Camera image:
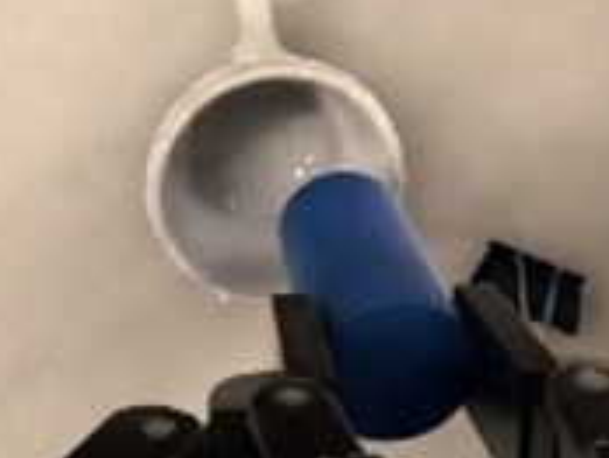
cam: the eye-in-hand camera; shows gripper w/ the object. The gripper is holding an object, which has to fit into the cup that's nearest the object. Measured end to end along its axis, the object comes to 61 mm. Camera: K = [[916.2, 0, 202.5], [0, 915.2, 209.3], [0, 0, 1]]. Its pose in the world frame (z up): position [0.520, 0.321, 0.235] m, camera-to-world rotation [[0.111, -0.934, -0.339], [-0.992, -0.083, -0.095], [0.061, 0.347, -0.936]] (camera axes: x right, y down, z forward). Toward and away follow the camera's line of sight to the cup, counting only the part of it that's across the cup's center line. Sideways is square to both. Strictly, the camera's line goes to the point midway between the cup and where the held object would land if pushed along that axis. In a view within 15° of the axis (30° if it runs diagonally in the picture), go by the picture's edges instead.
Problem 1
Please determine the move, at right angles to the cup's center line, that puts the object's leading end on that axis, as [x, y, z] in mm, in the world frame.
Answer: [4.3, 14.0, 0.0]
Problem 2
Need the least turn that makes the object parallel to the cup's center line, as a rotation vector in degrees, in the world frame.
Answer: [2, 4, 0]
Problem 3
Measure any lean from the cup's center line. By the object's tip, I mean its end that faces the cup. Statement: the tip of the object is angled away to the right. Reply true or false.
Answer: true
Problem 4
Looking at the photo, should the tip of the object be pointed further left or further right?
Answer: It should be pointed further left.
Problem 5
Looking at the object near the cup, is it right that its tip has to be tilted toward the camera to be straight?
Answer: No
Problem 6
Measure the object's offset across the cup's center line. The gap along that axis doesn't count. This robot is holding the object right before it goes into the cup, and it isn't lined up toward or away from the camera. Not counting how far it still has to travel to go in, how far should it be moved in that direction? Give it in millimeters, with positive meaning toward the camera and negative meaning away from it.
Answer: +11.2 mm
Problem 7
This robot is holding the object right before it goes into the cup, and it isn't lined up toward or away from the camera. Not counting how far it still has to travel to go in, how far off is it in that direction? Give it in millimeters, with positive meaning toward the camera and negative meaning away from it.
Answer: -11.2 mm
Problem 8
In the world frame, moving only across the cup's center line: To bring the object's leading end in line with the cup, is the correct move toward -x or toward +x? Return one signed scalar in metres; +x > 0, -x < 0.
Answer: 0.0043
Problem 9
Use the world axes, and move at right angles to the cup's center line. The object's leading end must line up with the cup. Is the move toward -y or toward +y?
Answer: +y
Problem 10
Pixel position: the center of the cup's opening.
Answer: [278, 194]
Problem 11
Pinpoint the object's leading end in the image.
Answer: [339, 228]
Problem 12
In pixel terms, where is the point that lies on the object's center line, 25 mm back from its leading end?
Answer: [358, 278]
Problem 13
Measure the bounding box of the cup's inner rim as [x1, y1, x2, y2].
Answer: [161, 79, 394, 299]
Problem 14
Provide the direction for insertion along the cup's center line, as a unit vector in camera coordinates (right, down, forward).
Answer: [-0.06, -0.35, 0.94]
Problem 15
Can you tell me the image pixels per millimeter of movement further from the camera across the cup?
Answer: 3.9
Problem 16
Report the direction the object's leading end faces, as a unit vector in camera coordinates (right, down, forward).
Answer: [-0.02, -0.40, 0.92]
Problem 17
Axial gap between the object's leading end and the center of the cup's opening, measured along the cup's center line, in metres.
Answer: 0.0080 m
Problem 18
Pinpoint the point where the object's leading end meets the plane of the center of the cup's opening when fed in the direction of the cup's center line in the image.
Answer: [333, 216]
